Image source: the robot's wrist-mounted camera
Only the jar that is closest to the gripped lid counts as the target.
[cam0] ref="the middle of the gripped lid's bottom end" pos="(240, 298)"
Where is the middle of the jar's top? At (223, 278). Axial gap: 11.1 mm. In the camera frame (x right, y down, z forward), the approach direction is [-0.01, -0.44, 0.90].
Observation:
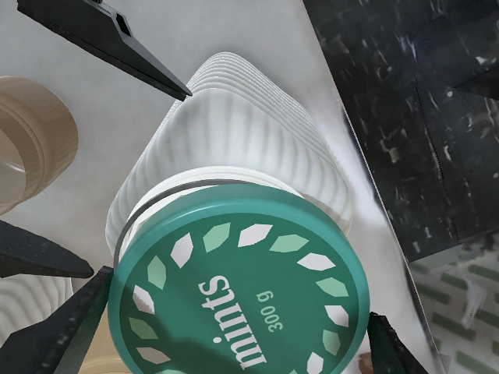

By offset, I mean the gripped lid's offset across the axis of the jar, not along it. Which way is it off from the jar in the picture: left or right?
Right
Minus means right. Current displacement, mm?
-6.7 mm
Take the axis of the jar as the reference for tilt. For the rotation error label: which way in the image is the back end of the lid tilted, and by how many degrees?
Right, 2°
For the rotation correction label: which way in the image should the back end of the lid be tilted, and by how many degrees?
Left, 2°
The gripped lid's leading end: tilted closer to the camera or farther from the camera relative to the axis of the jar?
Farther
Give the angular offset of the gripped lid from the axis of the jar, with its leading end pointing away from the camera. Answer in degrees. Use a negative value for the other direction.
7
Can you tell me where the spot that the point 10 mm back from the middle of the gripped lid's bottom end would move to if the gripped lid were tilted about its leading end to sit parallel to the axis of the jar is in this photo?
(239, 319)
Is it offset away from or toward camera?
Toward
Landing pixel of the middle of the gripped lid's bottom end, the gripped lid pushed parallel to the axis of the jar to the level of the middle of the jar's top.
(240, 277)
